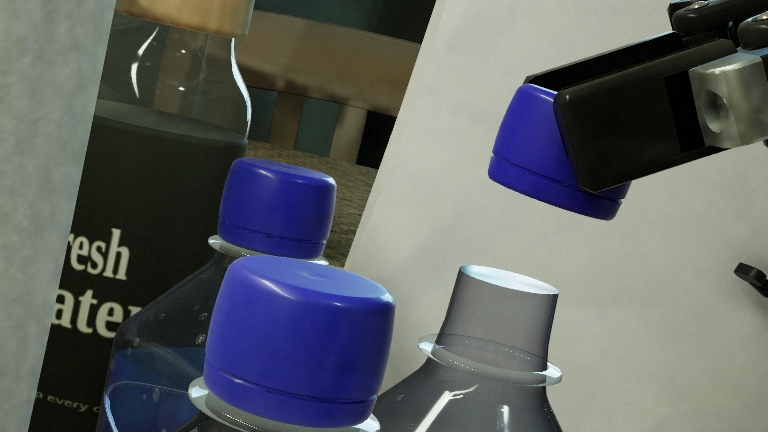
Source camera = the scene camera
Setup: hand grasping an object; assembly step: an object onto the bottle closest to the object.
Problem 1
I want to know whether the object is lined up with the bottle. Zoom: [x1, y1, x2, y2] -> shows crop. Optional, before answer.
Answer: [390, 70, 670, 350]
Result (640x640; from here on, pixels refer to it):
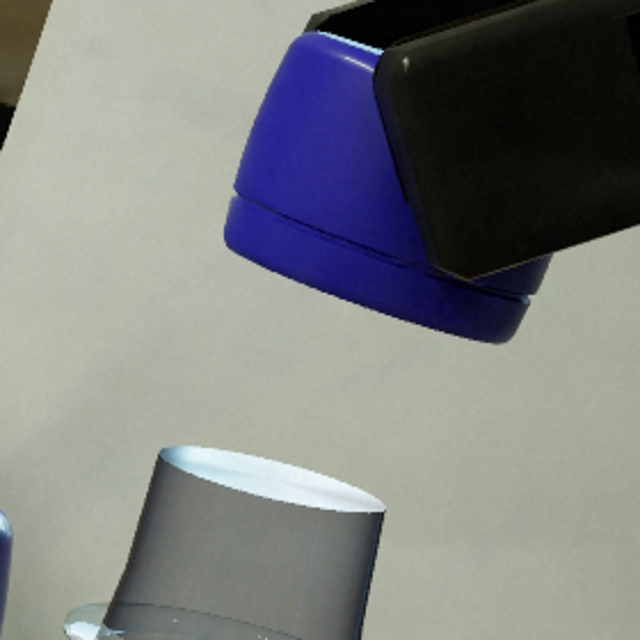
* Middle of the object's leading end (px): [364, 293]
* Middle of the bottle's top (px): [272, 478]
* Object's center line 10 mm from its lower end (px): [400, 193]
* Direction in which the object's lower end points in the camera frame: [-0.32, 0.94, 0.14]
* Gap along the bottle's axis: 20.4 mm
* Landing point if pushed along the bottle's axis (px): [314, 500]
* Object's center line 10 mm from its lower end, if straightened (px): [390, 190]
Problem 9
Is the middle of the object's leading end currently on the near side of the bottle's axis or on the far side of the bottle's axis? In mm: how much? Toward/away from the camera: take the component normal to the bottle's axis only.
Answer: 6.9 mm to the near side
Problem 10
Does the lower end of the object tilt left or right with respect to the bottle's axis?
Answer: Left
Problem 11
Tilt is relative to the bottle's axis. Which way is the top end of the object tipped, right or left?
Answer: It's tipped right.
